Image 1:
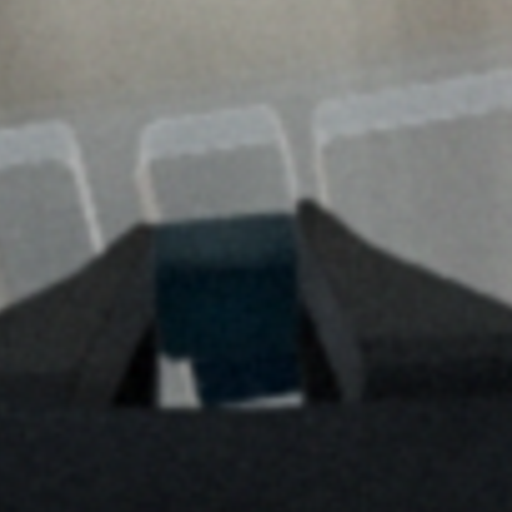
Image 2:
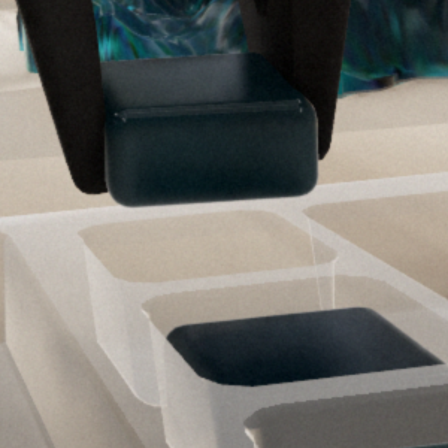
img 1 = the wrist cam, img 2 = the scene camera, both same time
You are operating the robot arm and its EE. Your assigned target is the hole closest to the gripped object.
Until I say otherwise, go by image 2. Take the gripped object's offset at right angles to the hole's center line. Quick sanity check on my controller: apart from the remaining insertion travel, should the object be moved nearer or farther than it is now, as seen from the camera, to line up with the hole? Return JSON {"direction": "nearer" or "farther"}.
{"direction": "farther"}
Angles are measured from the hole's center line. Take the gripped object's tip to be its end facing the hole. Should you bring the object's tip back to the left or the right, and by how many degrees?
The right, 2°
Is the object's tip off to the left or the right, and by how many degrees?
The left, 2°
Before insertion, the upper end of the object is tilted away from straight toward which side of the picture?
Right
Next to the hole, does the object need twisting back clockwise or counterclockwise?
counterclockwise
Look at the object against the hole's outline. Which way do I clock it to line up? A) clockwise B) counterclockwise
B
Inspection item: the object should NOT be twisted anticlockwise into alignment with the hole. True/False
False
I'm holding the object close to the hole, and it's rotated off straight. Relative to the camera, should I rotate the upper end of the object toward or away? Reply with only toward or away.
away
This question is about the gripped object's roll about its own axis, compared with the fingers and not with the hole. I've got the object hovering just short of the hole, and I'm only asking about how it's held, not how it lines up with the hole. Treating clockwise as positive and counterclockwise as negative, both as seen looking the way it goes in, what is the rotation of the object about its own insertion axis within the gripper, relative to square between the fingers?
-2°
